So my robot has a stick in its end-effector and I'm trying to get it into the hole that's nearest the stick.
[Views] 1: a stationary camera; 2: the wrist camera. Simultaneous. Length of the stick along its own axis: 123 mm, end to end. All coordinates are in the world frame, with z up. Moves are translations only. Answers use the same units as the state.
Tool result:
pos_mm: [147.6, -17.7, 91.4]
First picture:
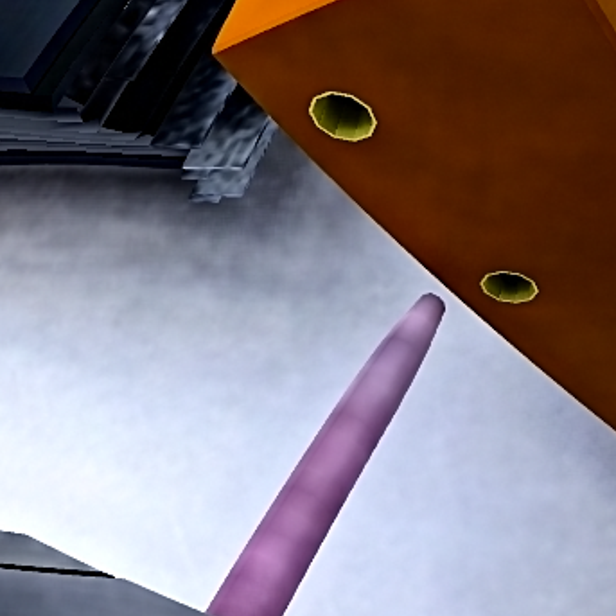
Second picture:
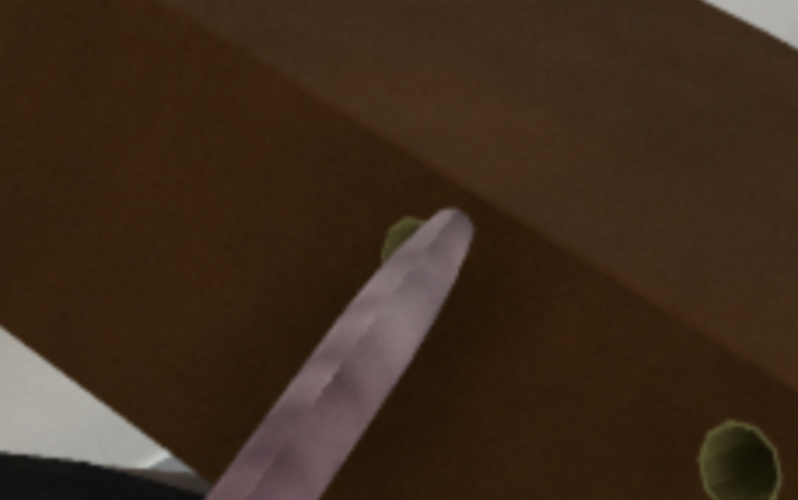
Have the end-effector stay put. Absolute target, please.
[147.6, -17.7, 91.4]
